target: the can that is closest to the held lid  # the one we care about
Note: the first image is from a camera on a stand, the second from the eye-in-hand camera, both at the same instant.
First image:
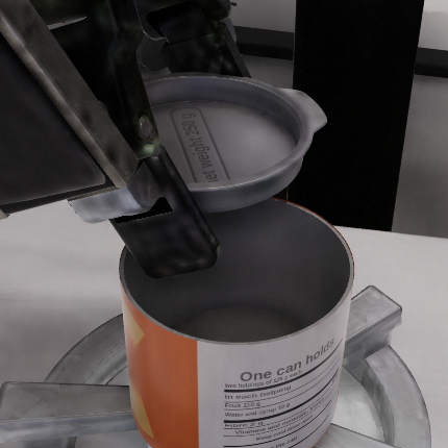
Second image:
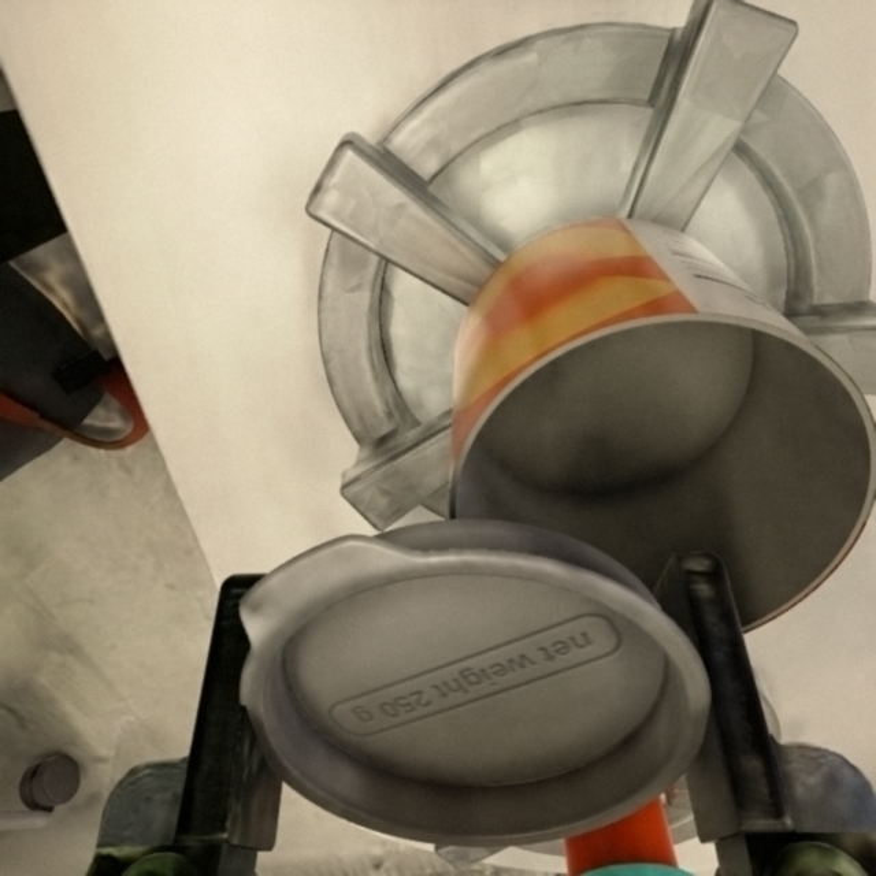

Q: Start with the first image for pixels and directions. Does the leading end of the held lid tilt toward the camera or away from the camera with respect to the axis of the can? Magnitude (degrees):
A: Toward, 0.8°
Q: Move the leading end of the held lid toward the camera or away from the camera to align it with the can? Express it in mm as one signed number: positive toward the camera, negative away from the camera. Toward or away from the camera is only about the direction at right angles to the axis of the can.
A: 33
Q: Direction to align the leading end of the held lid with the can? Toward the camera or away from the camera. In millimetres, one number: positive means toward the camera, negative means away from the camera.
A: 33
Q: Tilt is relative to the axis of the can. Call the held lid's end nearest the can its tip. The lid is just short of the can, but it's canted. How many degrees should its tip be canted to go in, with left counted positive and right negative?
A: +1.6°
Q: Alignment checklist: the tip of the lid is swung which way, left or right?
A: right
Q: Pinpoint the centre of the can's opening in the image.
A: [239, 262]
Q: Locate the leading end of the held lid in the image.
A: [200, 152]
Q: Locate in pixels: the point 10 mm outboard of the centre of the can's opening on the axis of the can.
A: [240, 234]
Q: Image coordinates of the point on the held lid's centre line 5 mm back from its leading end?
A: [200, 138]
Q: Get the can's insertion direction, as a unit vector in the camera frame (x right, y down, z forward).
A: [-0.13, 0.78, 0.61]
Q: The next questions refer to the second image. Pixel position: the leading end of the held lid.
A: [471, 671]
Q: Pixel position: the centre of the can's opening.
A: [655, 510]
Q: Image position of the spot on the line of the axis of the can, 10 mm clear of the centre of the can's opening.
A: [673, 552]
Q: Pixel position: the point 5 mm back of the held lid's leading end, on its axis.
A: [471, 700]
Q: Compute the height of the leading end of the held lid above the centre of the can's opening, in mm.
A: 14 mm
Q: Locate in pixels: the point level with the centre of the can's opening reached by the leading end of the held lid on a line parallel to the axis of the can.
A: [470, 604]
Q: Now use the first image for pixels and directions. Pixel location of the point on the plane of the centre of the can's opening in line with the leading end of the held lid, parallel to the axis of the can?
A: [201, 191]
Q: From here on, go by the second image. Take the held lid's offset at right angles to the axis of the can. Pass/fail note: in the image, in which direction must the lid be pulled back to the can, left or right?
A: Right
